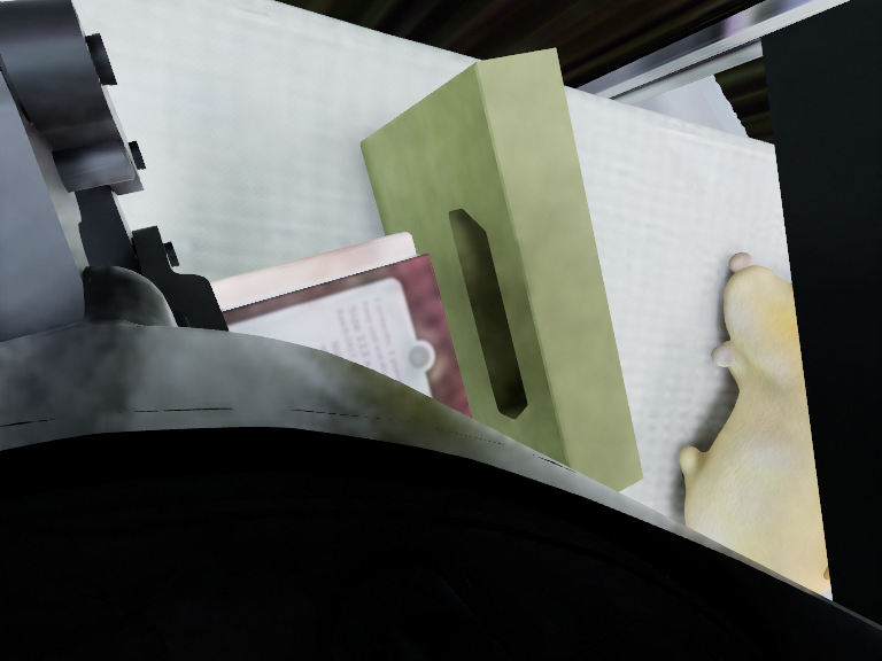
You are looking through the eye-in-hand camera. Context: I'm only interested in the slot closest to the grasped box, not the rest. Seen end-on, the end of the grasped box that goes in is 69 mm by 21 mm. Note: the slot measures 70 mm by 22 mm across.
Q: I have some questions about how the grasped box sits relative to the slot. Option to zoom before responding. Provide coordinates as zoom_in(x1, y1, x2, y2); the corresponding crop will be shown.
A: zoom_in(230, 70, 610, 450)
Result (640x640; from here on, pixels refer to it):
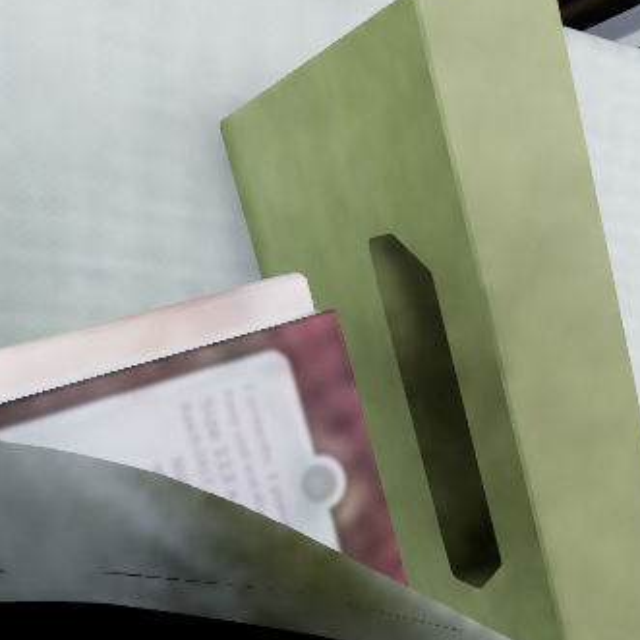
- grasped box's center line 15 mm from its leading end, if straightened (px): (279, 481)
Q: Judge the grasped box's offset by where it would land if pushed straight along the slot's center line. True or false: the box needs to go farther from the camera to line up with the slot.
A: False
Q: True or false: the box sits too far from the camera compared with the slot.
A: True
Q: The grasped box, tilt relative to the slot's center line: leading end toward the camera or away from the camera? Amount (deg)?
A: away, 1 degree
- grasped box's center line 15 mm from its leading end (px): (279, 480)
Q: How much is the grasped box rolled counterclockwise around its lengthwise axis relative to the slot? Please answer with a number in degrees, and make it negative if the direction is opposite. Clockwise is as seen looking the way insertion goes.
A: 0
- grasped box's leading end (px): (353, 454)
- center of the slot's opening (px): (437, 418)
